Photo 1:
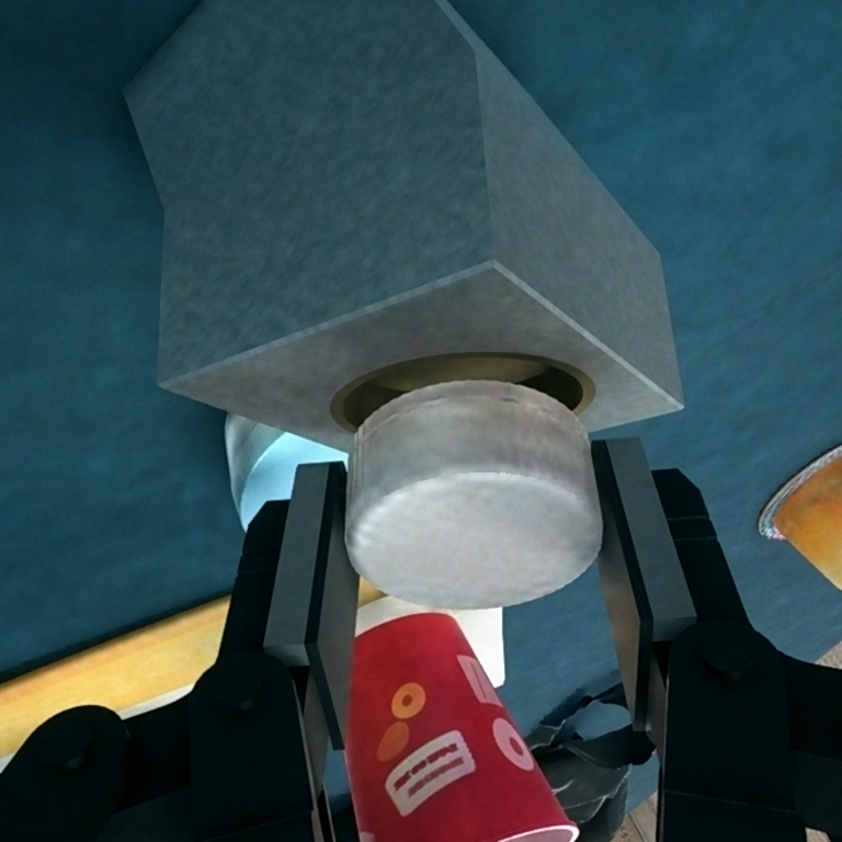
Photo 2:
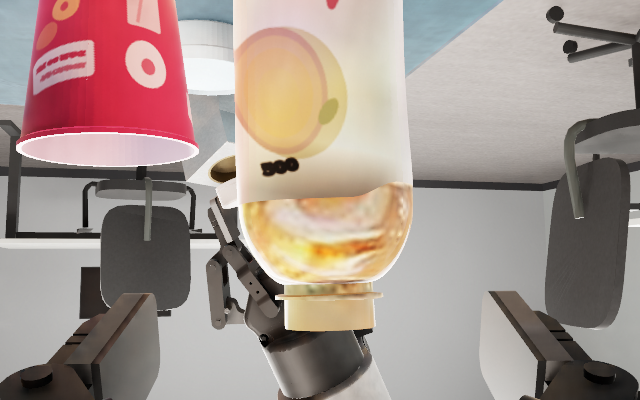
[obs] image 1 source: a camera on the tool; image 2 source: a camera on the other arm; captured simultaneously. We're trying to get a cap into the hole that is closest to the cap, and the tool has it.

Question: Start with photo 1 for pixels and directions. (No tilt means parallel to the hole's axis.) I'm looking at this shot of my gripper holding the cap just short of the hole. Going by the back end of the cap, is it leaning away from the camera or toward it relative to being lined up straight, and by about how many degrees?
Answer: Toward the camera, 21°
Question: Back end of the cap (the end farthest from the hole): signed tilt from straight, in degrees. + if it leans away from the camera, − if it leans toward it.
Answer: -21°
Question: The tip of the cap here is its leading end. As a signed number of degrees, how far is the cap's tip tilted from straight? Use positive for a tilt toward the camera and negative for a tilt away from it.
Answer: -21°
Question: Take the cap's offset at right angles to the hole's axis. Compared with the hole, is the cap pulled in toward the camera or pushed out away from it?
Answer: Pulled in
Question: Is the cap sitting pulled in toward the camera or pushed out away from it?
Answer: Pulled in toward the camera, 2 mm.
